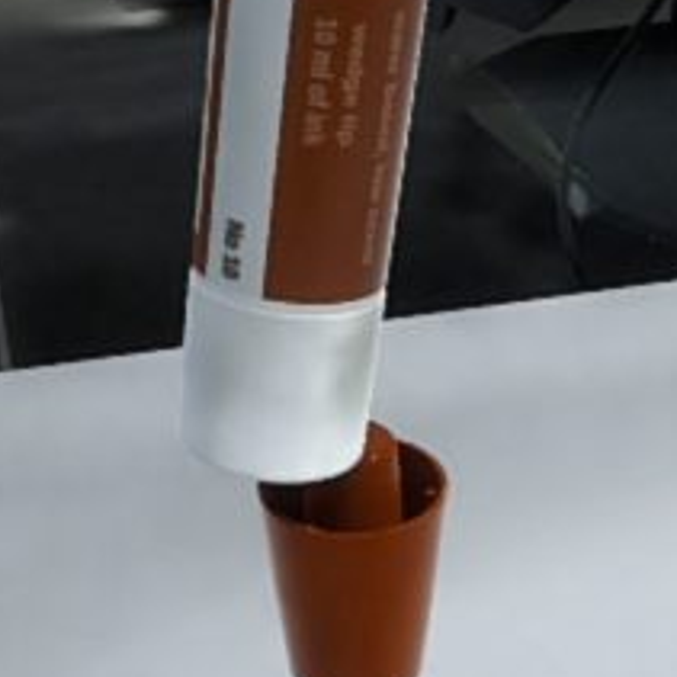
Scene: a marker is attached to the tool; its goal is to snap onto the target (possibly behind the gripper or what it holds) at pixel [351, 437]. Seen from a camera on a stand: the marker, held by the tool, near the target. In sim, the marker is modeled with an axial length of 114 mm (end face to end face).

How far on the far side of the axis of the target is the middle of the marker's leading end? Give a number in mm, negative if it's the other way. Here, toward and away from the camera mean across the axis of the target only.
-4.1

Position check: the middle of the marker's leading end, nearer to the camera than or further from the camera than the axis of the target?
nearer

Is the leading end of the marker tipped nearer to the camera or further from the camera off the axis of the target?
nearer

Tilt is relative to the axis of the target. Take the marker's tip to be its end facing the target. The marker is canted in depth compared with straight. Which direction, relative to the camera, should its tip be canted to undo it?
Away from the camera

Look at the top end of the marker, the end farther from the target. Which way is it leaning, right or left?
Right

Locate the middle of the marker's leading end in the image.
(270, 439)

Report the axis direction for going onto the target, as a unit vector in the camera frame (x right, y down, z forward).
[0.04, 0.86, 0.50]

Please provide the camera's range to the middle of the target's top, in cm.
14.2 cm

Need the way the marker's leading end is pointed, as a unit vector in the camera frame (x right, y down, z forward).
[-0.10, 0.89, 0.43]

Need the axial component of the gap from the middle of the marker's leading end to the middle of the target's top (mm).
2.6

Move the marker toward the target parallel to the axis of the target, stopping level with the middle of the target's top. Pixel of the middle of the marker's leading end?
(271, 462)

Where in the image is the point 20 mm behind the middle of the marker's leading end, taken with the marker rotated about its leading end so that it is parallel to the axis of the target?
(260, 245)
